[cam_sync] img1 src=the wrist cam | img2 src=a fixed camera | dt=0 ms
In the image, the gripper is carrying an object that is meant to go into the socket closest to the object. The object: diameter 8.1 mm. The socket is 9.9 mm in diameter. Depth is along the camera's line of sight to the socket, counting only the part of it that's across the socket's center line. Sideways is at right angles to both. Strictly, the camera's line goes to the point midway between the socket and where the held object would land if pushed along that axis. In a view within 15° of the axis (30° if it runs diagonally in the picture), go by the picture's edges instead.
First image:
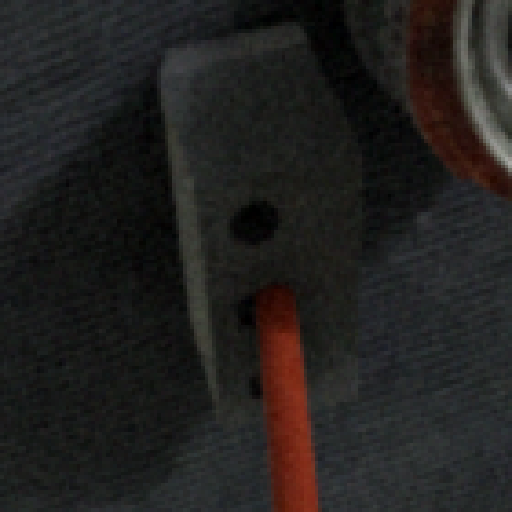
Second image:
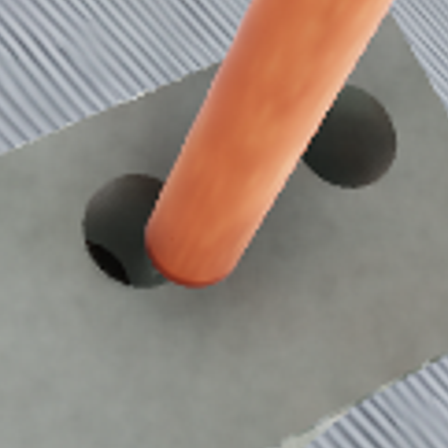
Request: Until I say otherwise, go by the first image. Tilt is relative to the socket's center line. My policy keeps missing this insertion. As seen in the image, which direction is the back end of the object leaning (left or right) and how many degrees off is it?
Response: Left, 9 degrees

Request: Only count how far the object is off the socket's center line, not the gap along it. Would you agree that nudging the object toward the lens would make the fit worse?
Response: Yes

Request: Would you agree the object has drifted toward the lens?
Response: Yes

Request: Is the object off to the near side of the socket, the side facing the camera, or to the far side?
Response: near

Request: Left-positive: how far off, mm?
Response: -3.6 mm

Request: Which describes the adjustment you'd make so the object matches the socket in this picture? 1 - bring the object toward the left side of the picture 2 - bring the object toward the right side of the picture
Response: 1

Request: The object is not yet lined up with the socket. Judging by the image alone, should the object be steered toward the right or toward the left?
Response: Toward the left
